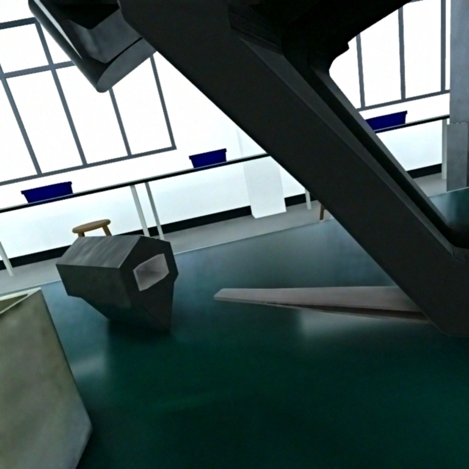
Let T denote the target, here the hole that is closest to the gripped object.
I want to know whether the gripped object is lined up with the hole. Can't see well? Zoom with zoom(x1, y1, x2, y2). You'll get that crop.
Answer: zoom(100, 160, 350, 410)
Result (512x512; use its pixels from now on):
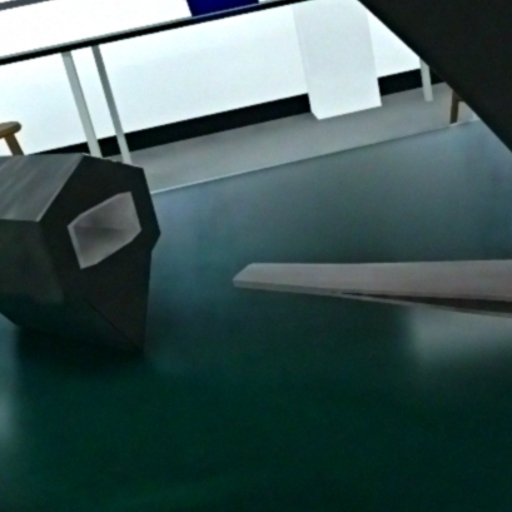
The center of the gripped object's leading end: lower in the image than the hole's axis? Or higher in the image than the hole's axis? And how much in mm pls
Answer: Lower, 6 mm
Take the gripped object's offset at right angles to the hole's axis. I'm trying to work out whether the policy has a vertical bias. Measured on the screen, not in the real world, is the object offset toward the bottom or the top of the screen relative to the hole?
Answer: Bottom
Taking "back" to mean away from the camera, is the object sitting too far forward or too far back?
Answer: too far forward
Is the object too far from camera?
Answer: No
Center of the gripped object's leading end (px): (243,274)
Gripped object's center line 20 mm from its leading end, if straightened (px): (366,288)
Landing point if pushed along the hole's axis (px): (99,259)
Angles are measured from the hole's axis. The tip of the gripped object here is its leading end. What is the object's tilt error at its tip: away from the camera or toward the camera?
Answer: The tip is off by 5° away from the camera.
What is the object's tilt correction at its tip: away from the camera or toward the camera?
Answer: The tip needs 5° toward the camera.
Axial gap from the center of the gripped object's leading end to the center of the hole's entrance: 32 mm
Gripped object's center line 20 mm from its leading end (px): (360,280)
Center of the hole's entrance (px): (106,228)
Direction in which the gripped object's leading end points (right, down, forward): [-0.80, 0.09, 0.60]
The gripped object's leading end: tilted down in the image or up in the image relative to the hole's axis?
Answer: Down
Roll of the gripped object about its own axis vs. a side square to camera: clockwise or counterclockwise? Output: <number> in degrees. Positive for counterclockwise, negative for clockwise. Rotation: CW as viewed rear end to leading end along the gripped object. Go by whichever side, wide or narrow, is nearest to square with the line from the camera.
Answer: +30
